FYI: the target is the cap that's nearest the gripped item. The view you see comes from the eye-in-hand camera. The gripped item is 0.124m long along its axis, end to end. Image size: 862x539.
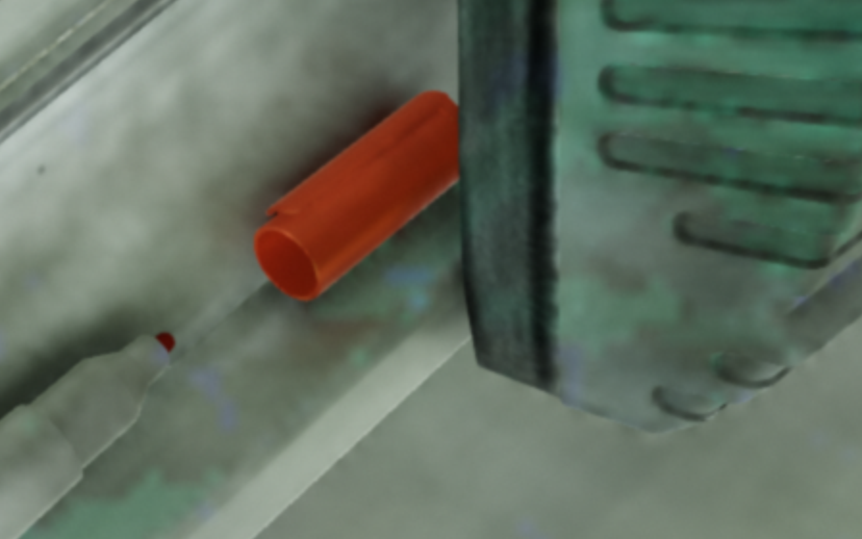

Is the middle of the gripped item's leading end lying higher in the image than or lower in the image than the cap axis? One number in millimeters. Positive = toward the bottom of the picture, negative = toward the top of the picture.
-2
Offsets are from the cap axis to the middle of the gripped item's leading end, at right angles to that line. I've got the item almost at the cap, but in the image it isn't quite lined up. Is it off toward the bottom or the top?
top
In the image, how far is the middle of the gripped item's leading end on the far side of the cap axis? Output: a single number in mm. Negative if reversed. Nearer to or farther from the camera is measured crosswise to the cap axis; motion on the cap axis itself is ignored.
2
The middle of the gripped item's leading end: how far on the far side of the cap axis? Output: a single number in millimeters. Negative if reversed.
2
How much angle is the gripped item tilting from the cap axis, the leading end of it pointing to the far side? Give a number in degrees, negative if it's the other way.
6.2
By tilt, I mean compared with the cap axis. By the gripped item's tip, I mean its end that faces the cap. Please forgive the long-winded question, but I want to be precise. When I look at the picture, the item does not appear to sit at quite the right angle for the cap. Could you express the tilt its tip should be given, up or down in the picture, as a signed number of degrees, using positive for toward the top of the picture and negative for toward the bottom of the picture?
-2.7°
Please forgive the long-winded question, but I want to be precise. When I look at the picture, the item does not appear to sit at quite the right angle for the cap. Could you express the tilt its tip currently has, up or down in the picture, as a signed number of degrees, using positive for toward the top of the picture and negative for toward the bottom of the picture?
+2.7°
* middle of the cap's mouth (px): (286, 264)
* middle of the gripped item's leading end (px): (170, 337)
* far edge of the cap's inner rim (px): (270, 276)
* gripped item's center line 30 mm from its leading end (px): (49, 442)
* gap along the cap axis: 25 mm
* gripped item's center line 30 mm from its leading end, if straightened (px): (39, 438)
